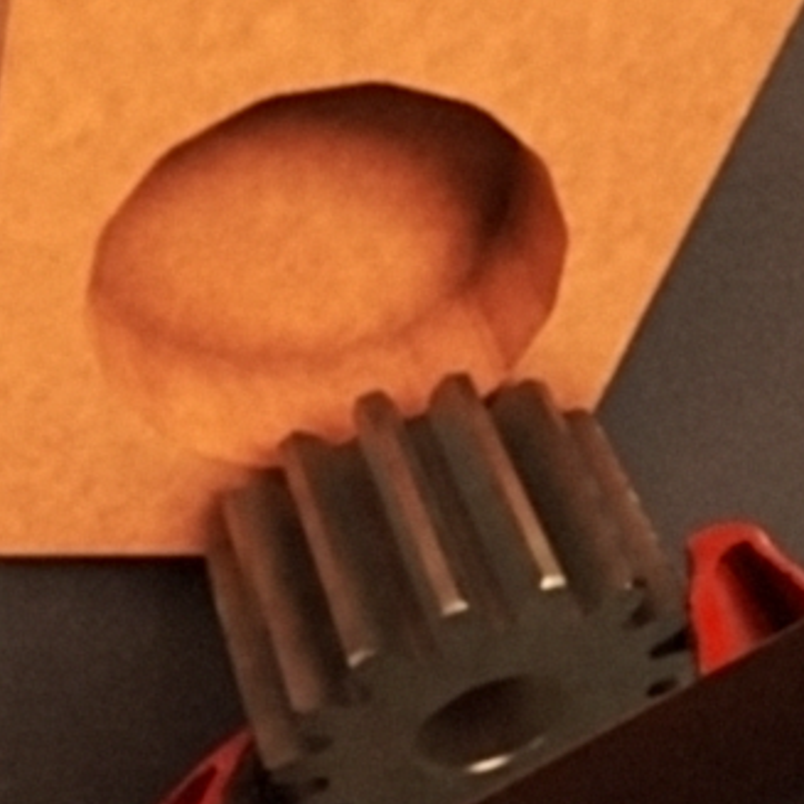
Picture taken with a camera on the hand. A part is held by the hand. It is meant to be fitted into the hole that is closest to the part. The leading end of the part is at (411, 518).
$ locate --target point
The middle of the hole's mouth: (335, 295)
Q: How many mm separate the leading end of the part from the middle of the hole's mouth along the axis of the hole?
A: 2.6 mm
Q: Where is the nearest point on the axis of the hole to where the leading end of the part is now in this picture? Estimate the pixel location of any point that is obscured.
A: (341, 314)
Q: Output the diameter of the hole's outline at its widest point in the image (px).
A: 492
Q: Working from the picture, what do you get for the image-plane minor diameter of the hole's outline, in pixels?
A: 370
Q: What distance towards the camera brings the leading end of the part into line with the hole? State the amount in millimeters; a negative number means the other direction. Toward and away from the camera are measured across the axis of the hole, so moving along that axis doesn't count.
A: 29.8
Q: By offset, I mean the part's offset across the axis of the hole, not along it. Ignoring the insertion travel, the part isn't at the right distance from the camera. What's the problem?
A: It's too far from the camera.
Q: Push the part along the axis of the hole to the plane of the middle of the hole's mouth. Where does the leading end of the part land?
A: (405, 499)
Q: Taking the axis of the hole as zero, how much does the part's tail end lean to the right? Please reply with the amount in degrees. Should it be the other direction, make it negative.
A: 2
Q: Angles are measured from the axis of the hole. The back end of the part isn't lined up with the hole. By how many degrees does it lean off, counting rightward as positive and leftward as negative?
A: +2°
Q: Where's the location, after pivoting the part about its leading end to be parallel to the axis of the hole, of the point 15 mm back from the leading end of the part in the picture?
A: (451, 634)
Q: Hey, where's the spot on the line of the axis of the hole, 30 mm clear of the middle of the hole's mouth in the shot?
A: (422, 553)
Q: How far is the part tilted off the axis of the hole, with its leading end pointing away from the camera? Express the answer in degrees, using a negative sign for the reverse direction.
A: -3
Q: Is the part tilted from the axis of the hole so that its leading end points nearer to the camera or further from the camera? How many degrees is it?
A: 3 deg nearer
